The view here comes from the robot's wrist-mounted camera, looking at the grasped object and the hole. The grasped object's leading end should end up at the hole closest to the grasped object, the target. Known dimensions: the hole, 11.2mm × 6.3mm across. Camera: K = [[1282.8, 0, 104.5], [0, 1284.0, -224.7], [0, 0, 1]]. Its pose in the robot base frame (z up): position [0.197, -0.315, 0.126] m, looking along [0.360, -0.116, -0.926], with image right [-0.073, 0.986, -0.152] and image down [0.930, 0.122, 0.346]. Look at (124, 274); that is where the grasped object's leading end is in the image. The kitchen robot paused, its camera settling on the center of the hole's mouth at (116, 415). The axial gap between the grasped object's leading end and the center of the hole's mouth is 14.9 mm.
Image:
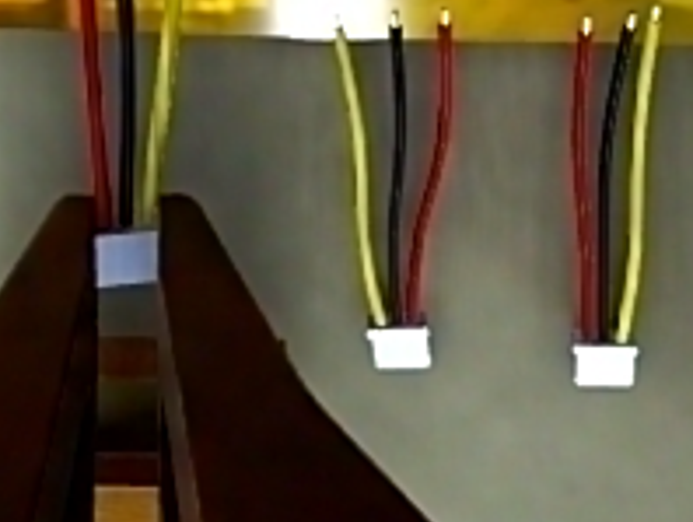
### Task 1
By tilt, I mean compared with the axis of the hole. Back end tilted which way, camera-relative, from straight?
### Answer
Away from the camera.

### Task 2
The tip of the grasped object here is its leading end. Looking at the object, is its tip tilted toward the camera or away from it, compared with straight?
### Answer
toward

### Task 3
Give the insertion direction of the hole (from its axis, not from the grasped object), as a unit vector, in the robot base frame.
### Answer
[0.96, 0.00, -0.27]

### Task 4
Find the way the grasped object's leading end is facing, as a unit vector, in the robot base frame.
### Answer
[0.99, 0.04, -0.12]
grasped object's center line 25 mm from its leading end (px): (130, 46)
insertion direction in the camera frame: [-0.03, 0.80, 0.60]

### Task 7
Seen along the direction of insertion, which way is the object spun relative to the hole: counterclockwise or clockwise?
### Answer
It's spun counterclockwise.

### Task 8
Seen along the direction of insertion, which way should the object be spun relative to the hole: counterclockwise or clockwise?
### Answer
It should be spun clockwise.

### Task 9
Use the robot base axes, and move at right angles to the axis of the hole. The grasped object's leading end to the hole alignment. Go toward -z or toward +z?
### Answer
+z
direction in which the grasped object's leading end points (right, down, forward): [-0.01, 0.89, 0.46]

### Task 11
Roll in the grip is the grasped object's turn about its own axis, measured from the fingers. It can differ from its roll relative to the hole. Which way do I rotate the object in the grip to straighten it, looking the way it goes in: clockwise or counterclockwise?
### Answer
clockwise

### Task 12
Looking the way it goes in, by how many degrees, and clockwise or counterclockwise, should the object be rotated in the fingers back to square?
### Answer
It should be rotated 9° clockwise back to square.

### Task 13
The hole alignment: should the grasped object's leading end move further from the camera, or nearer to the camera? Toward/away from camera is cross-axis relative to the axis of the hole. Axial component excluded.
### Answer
nearer

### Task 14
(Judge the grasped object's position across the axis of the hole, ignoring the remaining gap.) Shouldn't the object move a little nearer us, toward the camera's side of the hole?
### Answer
Yes
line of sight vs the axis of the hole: 27 degrees
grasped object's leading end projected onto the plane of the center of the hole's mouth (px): (118, 364)

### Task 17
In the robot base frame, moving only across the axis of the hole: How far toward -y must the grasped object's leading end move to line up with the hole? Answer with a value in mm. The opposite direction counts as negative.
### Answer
-1
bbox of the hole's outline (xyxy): [55, 381, 178, 451]

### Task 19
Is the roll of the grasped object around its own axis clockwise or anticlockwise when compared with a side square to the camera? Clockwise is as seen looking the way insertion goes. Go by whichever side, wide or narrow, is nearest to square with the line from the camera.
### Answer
anticlockwise

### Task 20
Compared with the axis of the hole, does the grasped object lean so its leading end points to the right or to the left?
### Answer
right
